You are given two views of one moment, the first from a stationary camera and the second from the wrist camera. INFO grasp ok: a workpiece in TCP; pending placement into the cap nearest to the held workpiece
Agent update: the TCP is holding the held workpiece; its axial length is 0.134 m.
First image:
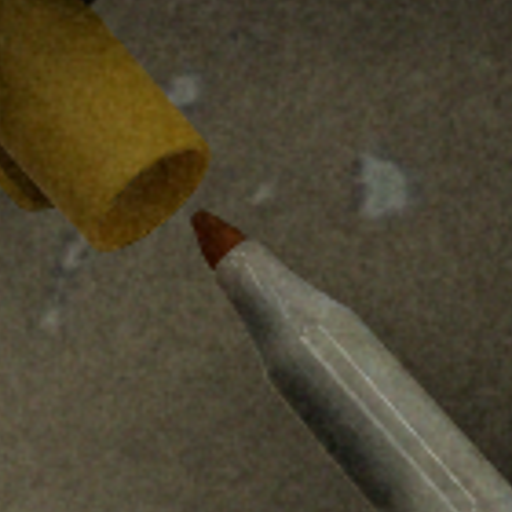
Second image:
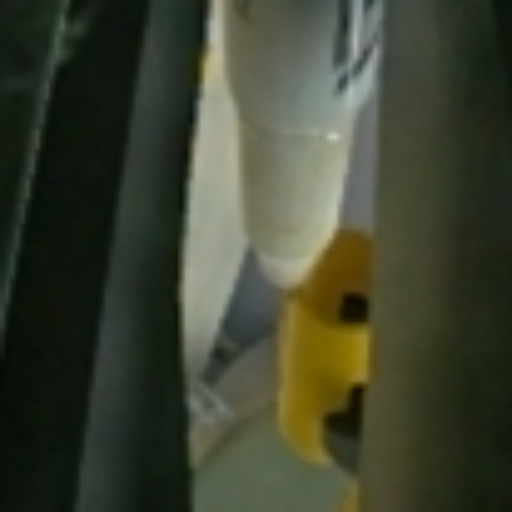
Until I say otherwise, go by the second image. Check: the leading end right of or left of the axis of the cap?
left
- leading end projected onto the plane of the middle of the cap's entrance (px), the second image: (284, 290)
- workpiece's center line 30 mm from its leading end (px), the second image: (295, 103)
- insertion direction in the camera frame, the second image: [0.01, 0.45, 0.89]
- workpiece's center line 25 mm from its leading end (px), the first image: (415, 469)
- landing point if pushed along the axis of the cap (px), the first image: (189, 206)
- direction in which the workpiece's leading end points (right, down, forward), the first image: [-0.62, -0.75, 0.22]
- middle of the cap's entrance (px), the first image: (152, 198)
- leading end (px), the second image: (284, 287)
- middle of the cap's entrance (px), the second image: (351, 278)
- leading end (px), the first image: (196, 213)
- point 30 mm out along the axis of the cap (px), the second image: (380, 96)
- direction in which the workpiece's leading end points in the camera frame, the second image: [0.00, 0.46, 0.89]

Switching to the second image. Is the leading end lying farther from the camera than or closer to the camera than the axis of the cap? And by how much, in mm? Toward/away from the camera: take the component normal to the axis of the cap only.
closer, 2.0 mm

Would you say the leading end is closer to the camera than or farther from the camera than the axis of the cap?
closer
